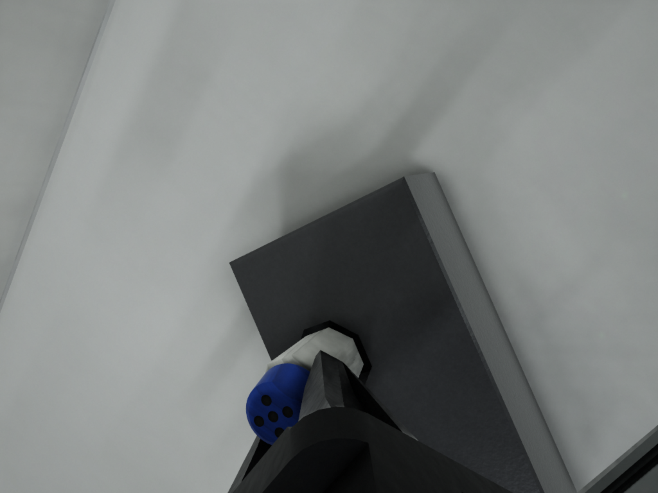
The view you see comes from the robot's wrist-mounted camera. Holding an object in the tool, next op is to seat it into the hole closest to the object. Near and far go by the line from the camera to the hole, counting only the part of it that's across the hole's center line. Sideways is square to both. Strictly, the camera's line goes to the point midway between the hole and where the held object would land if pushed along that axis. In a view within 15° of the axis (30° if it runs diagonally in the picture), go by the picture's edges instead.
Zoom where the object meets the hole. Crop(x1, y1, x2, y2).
crop(230, 260, 430, 460)
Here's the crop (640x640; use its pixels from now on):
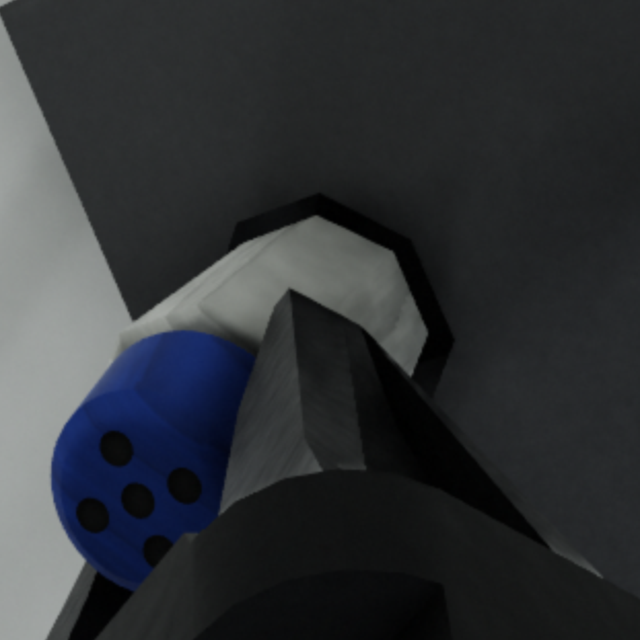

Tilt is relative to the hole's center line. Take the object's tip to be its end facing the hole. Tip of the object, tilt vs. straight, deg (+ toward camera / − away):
-8°

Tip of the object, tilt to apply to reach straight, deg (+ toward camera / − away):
8°

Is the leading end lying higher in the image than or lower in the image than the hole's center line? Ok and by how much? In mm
0.5 mm higher

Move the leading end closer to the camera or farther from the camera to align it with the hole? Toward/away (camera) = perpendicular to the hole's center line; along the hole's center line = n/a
farther

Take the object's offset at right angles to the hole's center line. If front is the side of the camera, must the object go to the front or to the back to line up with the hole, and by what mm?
To the back, 2.8 mm.

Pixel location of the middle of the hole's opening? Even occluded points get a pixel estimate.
(327, 323)

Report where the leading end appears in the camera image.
(324, 319)

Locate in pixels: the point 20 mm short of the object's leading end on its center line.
(256, 385)

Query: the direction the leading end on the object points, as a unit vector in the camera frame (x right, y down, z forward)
[0.33, -0.10, 0.94]

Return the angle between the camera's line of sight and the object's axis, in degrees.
27

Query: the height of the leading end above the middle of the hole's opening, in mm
4.0

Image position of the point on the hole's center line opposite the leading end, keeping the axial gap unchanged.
(311, 336)

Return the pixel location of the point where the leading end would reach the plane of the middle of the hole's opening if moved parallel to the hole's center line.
(340, 306)

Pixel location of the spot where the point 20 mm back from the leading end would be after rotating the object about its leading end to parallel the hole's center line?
(234, 396)

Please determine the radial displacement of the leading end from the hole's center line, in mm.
2.8
